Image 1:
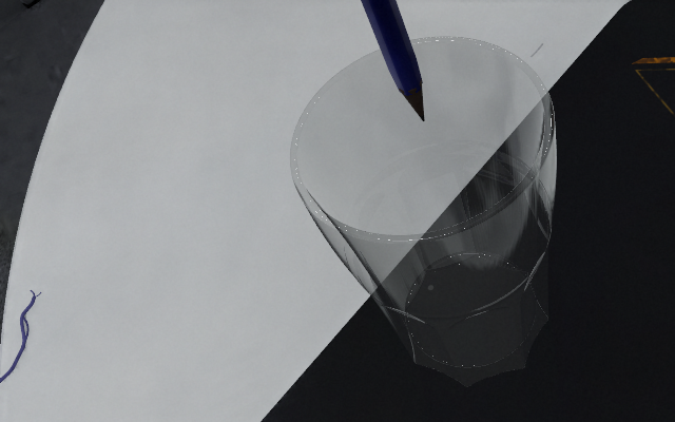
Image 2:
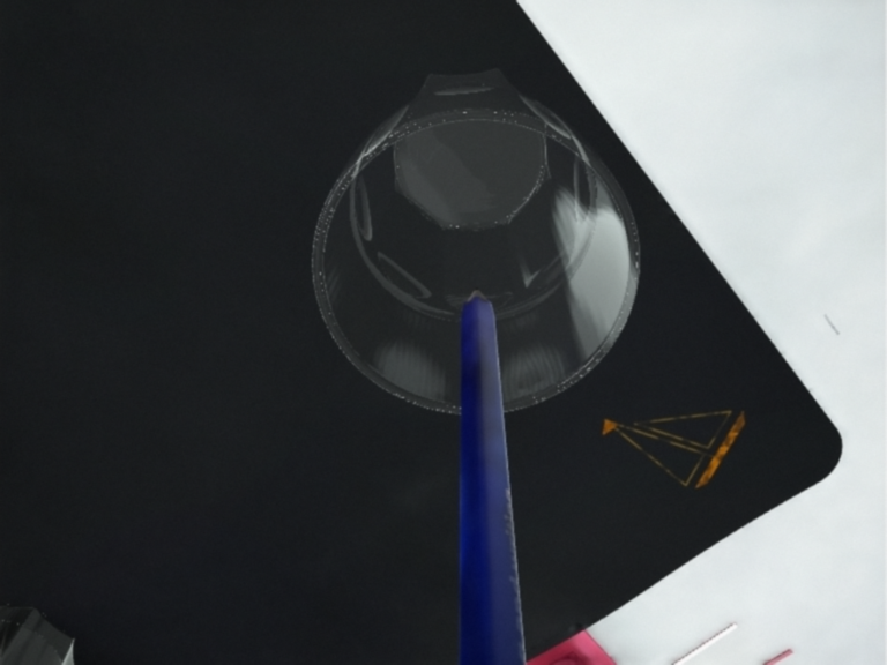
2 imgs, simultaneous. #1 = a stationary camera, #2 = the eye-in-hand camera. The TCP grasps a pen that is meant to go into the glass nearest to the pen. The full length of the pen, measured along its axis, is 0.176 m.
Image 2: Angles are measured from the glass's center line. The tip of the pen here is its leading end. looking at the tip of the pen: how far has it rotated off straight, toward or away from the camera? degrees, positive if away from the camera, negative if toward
+3.2°
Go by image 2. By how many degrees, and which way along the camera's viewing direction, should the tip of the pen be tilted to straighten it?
3.2° toward the camera
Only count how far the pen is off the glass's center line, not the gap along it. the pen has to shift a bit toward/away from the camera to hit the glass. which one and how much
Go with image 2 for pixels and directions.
toward, 2.9 mm
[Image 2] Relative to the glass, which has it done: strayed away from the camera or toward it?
away
